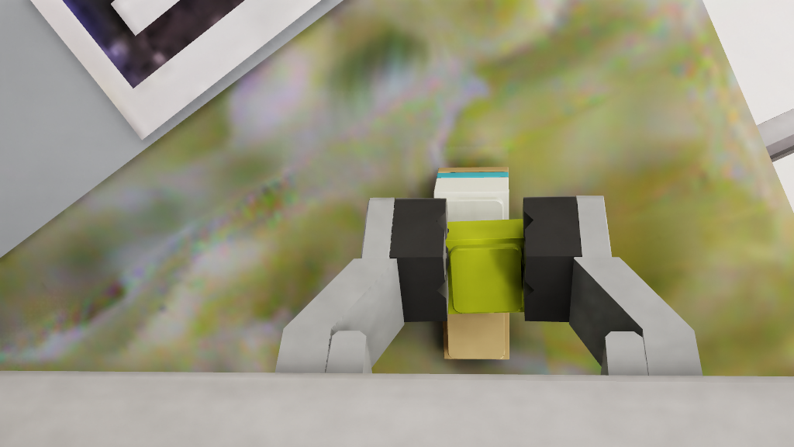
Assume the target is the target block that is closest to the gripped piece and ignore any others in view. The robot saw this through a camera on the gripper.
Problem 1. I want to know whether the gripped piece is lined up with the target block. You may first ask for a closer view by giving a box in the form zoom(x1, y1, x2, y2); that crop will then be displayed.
zoom(380, 110, 620, 350)
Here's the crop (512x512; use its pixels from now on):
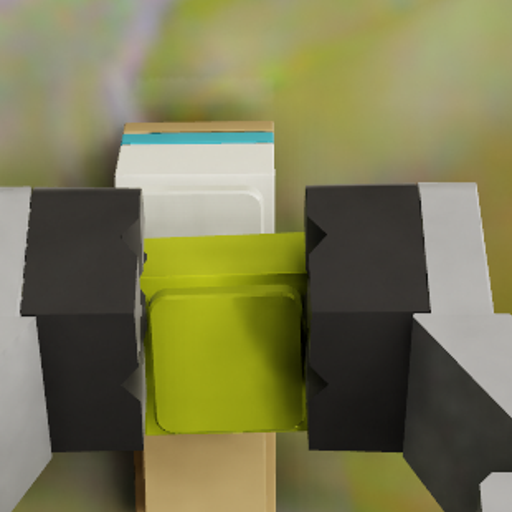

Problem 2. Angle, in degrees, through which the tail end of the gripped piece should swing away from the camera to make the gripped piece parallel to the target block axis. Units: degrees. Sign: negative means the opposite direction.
-1

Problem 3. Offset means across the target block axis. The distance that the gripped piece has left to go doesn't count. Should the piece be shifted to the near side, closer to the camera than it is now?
No

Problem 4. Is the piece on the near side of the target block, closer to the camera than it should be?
Yes

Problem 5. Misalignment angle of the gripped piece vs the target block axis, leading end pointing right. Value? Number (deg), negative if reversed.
-1
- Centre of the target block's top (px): (195, 293)
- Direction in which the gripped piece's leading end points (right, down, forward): [0.09, -0.38, 0.92]
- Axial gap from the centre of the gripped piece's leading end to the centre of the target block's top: 11 mm
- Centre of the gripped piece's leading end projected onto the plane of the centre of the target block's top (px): (229, 268)
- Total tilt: 1 deg
